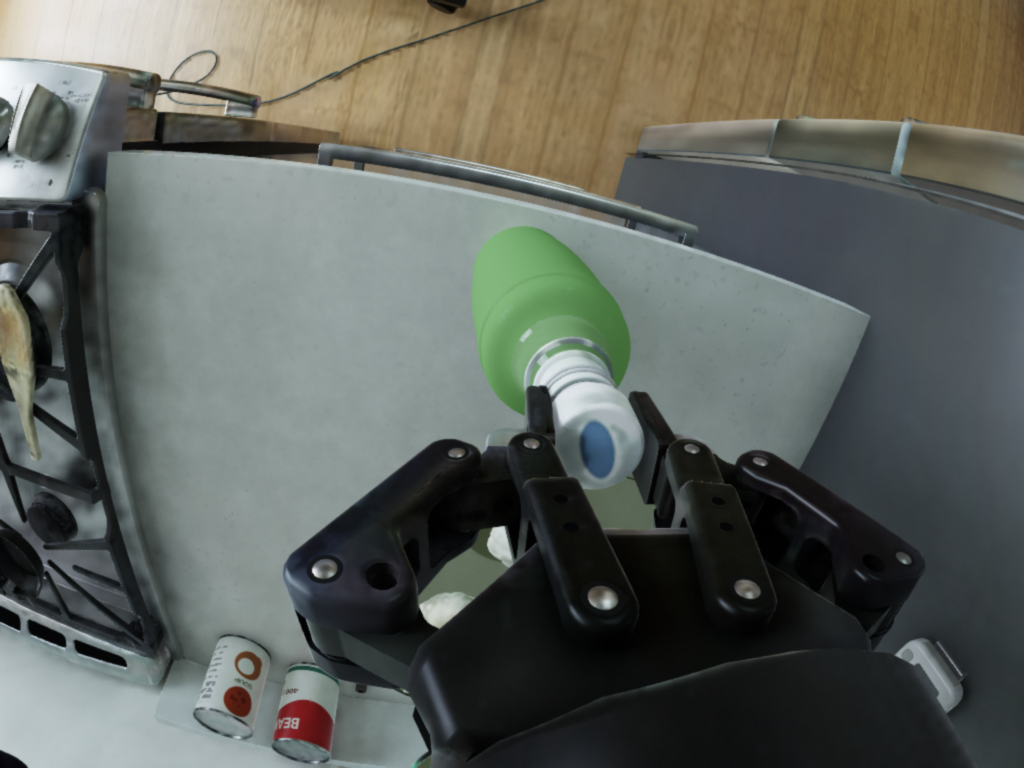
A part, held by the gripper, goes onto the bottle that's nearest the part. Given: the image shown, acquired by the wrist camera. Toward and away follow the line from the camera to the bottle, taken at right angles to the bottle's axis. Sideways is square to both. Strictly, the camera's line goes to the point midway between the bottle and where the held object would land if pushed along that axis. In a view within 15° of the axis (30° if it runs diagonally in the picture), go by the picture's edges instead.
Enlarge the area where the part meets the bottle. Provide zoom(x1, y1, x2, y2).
zoom(520, 310, 690, 480)
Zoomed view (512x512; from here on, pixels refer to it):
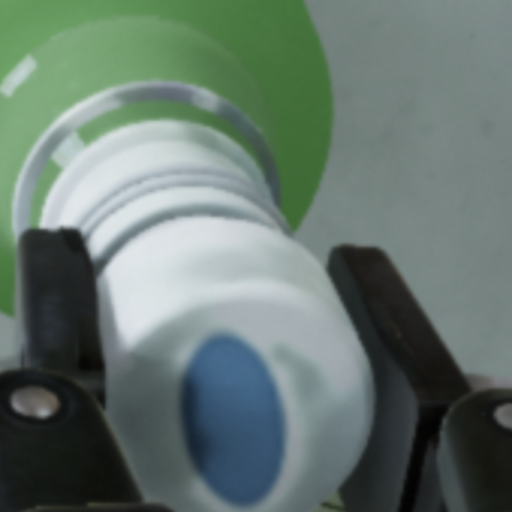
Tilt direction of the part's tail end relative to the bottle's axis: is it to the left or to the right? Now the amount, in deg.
left, 3°
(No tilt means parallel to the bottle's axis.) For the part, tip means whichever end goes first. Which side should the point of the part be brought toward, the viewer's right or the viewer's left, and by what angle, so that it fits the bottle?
The viewer's left, 3°
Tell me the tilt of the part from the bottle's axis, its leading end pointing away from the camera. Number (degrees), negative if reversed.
5
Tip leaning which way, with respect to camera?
Away from the camera.
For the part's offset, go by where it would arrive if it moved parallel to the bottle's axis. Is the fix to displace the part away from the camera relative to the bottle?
No
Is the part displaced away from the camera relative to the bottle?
Yes
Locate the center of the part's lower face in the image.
(209, 344)
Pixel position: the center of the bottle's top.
(190, 307)
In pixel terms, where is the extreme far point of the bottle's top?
(230, 395)
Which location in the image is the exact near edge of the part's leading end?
(158, 229)
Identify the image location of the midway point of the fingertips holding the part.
(195, 317)
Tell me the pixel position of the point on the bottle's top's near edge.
(147, 212)
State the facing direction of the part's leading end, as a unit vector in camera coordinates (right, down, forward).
[-0.01, -0.39, 0.92]
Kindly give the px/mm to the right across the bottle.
9.1
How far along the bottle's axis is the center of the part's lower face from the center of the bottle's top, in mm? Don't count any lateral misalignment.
3.6 mm
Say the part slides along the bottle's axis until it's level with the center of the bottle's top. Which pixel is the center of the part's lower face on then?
(201, 328)
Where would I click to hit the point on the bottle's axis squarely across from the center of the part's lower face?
(198, 323)
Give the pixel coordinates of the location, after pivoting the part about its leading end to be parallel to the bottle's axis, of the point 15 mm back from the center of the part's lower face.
(242, 420)
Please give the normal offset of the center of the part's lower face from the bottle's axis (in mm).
3.1 mm
